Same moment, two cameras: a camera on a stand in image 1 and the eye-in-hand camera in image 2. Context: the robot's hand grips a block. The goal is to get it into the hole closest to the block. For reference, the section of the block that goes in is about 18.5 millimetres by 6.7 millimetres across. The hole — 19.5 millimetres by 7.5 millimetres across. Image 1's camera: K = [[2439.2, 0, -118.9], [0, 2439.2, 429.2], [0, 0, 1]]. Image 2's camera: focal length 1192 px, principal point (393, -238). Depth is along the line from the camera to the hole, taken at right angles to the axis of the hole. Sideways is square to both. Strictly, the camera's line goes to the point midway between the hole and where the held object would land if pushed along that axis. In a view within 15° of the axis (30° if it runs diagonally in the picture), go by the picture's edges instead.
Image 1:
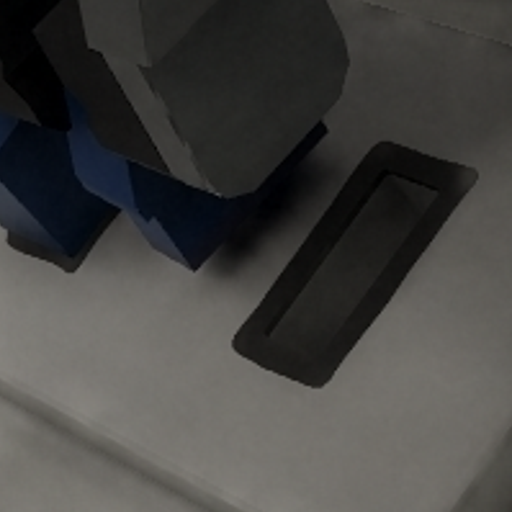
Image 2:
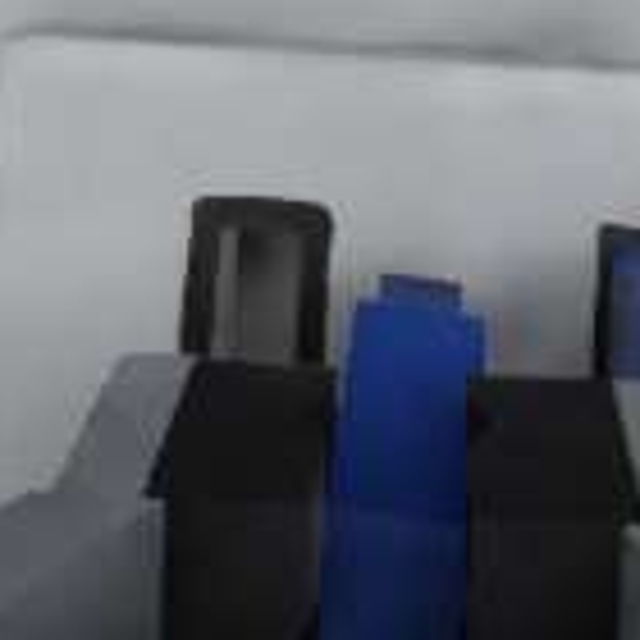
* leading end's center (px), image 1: (240, 190)
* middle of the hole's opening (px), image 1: (351, 262)
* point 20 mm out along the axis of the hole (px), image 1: (246, 136)
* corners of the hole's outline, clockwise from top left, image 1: (383, 166), (443, 188), (317, 361), (260, 335)
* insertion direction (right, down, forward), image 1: [0.57, 0.49, 0.66]
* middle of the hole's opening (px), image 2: (252, 347)
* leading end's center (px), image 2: (406, 390)
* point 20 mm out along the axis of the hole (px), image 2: (204, 446)
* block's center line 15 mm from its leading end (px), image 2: (398, 493)
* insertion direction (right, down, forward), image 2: [0.05, 0.14, 0.99]
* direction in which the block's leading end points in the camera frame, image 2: [0.05, 0.05, 1.00]
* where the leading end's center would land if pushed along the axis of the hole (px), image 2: (408, 374)
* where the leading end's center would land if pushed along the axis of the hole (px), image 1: (258, 210)
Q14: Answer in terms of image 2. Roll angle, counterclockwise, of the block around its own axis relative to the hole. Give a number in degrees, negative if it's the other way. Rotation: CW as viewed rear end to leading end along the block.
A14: -5
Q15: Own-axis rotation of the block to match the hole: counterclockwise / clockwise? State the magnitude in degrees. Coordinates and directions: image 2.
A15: 5° counterclockwise
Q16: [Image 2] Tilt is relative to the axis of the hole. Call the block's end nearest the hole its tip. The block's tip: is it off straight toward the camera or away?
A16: Toward, by 5°.
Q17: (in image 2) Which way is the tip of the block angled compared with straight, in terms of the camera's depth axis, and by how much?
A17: Toward the camera, 5°
